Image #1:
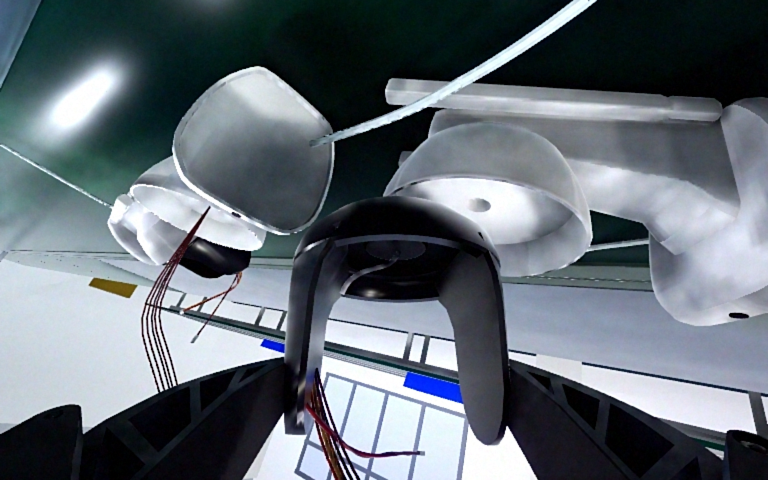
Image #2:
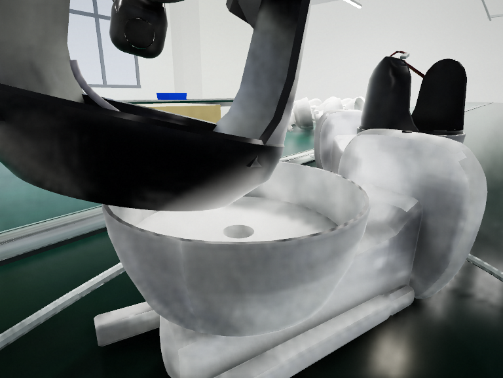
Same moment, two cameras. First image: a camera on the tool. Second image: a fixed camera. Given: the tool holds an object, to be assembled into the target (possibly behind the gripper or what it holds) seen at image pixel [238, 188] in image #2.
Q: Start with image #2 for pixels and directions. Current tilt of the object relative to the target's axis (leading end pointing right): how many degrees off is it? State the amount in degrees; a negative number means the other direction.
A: -13.5
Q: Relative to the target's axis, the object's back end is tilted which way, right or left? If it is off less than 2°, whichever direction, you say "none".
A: right
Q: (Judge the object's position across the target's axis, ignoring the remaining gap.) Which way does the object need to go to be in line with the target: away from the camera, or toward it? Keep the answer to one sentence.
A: It needs to go away from the camera.
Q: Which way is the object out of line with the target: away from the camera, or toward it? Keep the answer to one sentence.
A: It is out of line toward the camera.
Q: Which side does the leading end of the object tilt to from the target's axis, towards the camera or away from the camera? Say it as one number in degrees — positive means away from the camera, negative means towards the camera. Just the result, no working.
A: -2.5
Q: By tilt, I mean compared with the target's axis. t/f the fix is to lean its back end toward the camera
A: true
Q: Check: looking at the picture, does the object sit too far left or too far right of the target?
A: Too far left
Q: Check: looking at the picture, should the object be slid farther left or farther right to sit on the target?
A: Farther right
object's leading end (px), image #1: (395, 235)
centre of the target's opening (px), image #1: (472, 237)
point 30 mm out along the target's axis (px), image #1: (462, 299)
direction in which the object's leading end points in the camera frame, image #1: [0.02, -0.90, 0.43]
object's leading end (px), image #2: (136, 176)
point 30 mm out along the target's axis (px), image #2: (237, 102)
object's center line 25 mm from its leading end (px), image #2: (149, 95)
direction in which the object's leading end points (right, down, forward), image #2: [-0.22, 0.95, 0.20]
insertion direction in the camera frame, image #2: [0.00, 0.96, 0.29]
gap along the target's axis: 7.8 mm
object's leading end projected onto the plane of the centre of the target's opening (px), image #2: (139, 199)
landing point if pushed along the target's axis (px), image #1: (399, 220)
